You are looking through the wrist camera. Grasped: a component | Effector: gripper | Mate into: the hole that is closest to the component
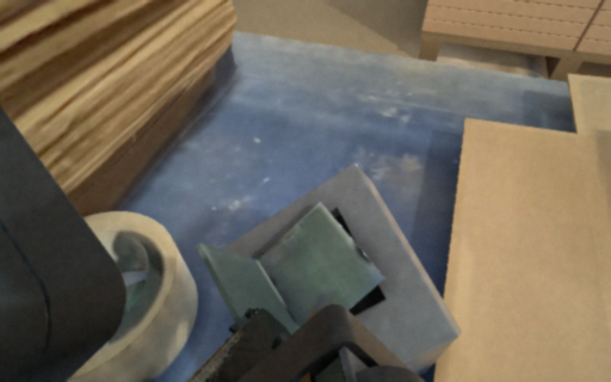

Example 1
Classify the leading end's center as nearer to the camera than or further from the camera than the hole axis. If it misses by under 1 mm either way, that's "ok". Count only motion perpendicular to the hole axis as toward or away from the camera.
ok

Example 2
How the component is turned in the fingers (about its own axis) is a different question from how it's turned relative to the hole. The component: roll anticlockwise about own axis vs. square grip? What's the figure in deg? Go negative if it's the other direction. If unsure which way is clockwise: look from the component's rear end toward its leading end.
1.2

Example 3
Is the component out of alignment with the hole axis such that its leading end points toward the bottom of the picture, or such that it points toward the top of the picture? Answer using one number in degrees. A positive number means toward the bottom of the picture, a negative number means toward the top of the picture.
2.8

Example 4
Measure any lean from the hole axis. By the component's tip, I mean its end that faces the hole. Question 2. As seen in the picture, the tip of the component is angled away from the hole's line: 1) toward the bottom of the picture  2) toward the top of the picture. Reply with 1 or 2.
1

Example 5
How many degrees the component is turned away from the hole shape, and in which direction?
12.2° counterclockwise

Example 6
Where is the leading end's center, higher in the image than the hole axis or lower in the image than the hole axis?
higher

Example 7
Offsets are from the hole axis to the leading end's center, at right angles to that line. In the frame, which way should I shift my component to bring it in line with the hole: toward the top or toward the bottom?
bottom

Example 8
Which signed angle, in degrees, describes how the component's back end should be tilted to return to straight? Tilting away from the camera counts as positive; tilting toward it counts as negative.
-1.8°

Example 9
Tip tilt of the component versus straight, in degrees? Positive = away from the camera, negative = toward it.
-1.8°
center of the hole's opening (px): (318, 274)
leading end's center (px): (315, 270)
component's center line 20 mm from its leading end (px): (294, 263)
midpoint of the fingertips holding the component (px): (268, 323)
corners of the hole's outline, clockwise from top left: (262, 253), (337, 207), (386, 299), (299, 345)
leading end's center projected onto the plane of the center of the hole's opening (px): (319, 271)
